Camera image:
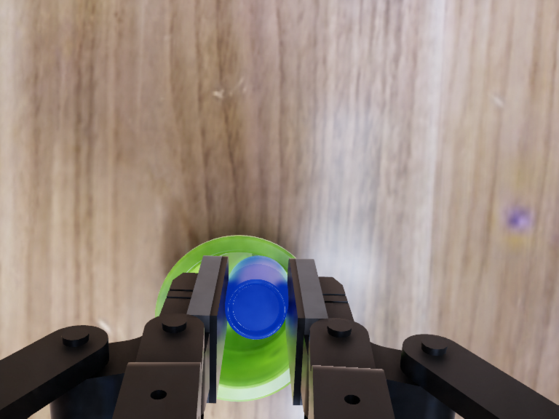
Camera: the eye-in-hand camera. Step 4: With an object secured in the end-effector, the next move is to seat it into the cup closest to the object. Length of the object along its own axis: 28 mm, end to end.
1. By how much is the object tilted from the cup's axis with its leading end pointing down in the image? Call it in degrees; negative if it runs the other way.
-3.0
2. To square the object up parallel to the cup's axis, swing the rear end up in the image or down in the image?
Up
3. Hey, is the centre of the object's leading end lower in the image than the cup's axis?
No
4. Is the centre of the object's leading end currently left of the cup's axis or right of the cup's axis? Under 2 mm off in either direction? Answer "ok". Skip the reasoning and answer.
Right
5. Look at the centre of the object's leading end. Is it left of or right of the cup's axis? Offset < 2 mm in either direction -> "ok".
Right
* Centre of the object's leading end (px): (258, 285)
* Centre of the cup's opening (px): (238, 319)
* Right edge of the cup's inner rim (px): (306, 319)
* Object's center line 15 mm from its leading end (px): (257, 297)
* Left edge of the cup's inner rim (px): (170, 320)
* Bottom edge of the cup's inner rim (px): (238, 386)
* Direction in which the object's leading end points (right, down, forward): [-0.01, -0.09, 1.00]
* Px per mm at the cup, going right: 3.3
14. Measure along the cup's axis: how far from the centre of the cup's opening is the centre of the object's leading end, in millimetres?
Hard to tell from nearly end-on: about 0 to 12 mm. A side view would settle it.
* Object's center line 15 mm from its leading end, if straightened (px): (257, 295)
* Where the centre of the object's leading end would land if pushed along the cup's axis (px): (258, 283)
